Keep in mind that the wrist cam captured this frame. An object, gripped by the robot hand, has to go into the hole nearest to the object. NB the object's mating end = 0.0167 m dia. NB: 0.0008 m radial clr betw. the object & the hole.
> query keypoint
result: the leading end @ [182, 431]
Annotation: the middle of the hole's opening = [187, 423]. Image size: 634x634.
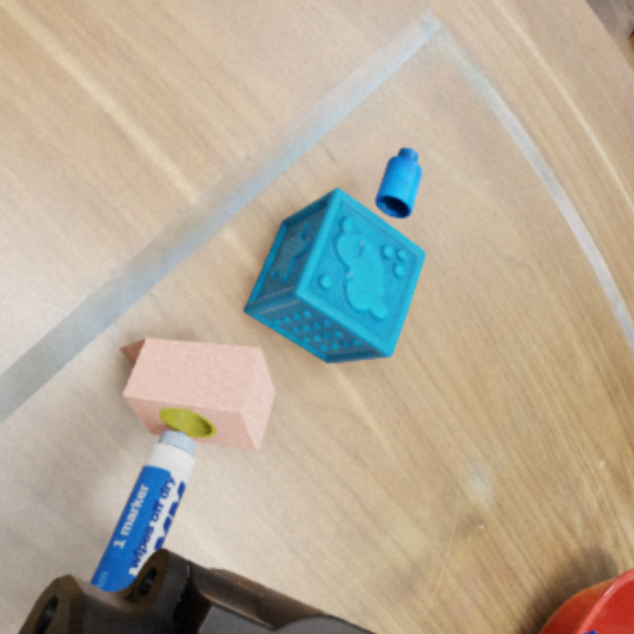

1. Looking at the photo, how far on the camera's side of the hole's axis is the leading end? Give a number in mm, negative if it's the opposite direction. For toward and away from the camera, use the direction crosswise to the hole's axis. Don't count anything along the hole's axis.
-2.0
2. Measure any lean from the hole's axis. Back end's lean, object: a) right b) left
b
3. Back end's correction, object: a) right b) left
a
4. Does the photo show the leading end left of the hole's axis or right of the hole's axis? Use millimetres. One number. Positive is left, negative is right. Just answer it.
0.6
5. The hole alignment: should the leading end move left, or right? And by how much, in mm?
Right, 0.6 mm
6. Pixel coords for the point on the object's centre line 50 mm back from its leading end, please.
[127, 561]
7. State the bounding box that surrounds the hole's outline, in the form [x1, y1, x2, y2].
[162, 409, 212, 435]
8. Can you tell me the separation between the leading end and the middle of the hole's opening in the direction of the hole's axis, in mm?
2.8 mm
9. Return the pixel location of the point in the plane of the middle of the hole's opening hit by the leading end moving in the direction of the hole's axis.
[185, 424]
